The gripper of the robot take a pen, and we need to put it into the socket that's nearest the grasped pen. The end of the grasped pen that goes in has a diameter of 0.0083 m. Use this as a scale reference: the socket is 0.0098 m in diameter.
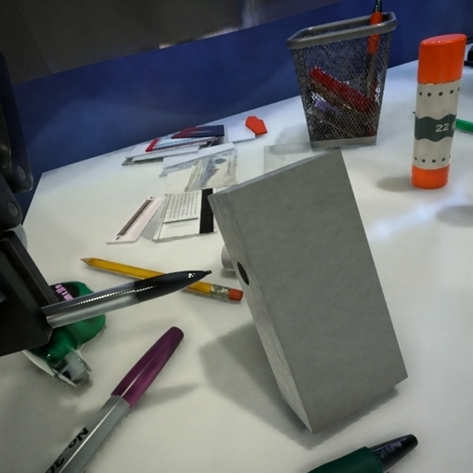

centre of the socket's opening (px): (243, 273)
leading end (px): (211, 271)
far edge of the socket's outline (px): (240, 274)
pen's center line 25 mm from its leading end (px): (147, 289)
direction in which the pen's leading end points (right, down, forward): [0.96, -0.26, 0.04]
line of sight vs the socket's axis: 77 deg
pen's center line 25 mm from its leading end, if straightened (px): (148, 299)
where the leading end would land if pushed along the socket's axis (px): (236, 260)
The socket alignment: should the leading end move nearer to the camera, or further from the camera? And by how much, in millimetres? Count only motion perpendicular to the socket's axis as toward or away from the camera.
1.3 mm nearer
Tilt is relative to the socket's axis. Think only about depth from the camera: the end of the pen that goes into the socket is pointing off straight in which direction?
Toward the camera
